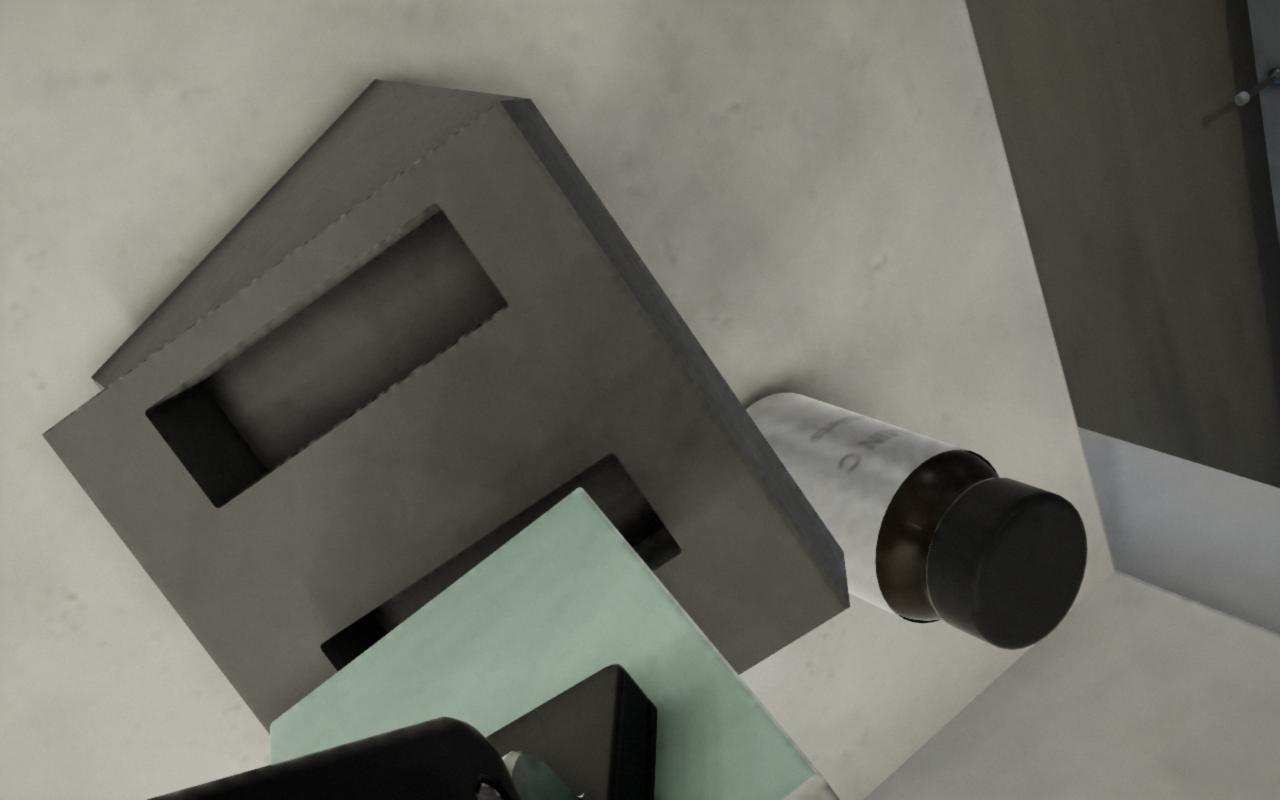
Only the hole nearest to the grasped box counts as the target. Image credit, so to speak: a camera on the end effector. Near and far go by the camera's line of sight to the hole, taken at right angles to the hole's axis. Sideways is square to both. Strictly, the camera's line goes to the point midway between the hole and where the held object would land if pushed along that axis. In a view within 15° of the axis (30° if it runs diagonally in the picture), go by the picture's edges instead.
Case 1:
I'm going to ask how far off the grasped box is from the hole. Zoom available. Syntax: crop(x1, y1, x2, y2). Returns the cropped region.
crop(170, 120, 850, 800)
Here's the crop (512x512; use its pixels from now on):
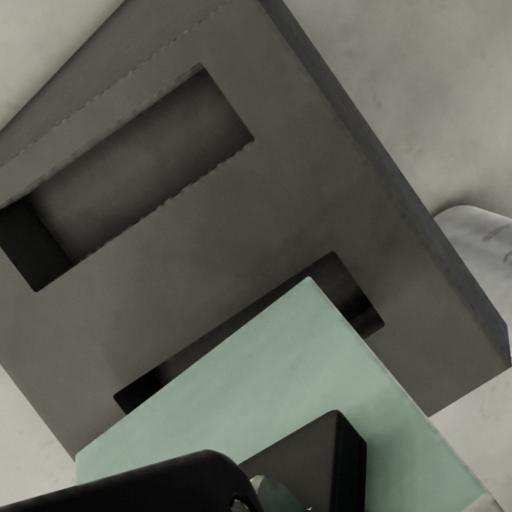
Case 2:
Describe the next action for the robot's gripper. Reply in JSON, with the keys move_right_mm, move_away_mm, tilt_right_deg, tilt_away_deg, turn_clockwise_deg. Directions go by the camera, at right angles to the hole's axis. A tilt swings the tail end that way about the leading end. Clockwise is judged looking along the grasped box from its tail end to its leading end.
{"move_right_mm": 1.4, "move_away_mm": -2.6, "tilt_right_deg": -15, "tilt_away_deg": 11, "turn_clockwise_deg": 1}
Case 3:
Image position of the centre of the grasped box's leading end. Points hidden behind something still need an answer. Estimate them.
[219, 396]
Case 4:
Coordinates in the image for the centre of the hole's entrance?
[246, 361]
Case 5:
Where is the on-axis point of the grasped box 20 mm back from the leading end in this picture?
[230, 427]
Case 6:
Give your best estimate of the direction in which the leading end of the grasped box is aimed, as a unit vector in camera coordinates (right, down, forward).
[-0.22, -0.17, 0.96]
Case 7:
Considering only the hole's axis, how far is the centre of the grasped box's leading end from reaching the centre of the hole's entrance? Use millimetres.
19 mm
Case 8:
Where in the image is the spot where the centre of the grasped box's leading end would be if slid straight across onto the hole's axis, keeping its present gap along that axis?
[230, 390]
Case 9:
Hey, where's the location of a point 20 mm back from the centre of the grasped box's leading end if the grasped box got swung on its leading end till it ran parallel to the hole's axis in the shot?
[199, 431]
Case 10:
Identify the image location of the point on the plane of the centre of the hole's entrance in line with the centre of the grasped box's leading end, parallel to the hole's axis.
[236, 367]
